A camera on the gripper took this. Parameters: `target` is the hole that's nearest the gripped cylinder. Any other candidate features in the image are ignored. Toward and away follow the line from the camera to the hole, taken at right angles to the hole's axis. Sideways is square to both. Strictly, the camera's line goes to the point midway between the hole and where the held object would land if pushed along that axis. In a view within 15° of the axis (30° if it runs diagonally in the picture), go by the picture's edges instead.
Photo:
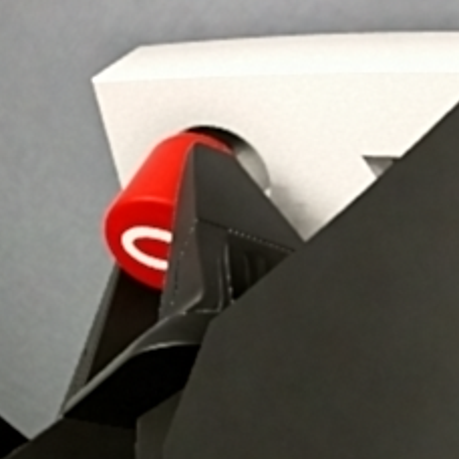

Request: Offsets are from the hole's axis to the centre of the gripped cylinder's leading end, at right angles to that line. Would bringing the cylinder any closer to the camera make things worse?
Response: Yes
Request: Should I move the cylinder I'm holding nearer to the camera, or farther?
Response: I should move it farther.
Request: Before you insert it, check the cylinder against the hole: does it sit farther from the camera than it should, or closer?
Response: Closer
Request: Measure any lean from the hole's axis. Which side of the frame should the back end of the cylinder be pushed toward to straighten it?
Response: Left
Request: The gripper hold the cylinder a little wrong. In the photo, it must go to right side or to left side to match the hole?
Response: Right side
